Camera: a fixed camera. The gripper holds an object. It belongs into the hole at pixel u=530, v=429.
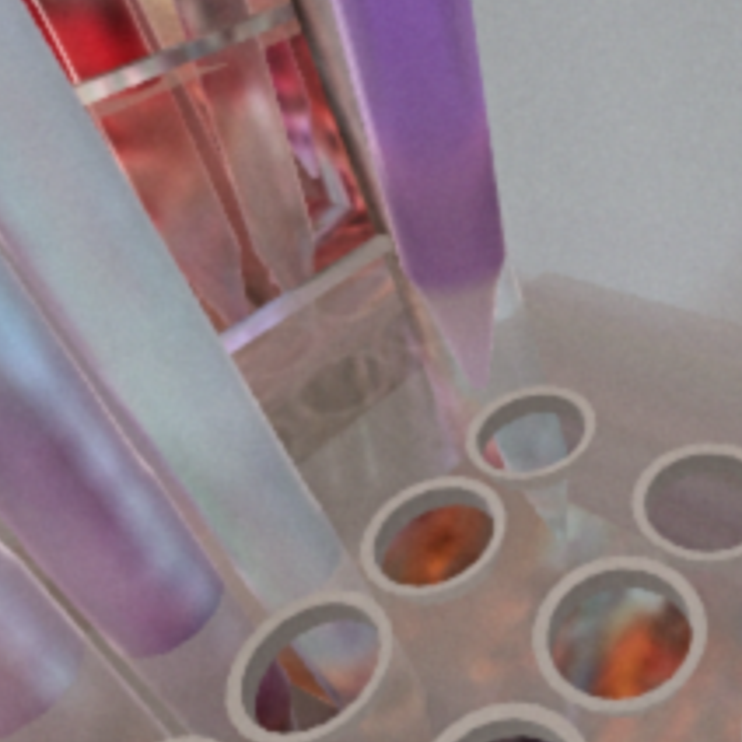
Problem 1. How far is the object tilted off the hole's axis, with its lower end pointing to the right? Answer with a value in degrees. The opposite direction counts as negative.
-5
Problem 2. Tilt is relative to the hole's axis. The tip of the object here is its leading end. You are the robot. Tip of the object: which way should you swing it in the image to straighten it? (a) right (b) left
a
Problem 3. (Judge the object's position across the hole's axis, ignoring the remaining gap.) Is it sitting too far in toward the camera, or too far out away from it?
Too far out away from it
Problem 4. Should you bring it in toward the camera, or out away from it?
In toward the camera
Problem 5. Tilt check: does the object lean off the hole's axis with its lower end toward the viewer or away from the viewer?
toward
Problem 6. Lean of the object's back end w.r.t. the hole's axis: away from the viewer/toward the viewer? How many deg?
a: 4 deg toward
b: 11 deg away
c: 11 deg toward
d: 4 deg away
d
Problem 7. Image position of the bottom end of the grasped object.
[480, 390]
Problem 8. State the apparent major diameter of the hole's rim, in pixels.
112 px
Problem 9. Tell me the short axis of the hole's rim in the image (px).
74 px
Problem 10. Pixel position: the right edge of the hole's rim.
[583, 413]
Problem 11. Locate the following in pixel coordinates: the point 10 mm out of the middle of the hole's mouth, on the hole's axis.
[509, 354]
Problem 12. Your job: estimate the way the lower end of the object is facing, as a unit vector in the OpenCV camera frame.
[0.10, 0.83, 0.55]
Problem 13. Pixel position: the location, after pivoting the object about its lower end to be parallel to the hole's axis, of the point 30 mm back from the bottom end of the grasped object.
[396, 130]
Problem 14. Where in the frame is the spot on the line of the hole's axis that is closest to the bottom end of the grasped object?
[528, 423]
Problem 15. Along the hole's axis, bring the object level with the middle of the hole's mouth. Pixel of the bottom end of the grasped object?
[482, 396]
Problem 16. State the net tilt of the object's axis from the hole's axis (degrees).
6 deg
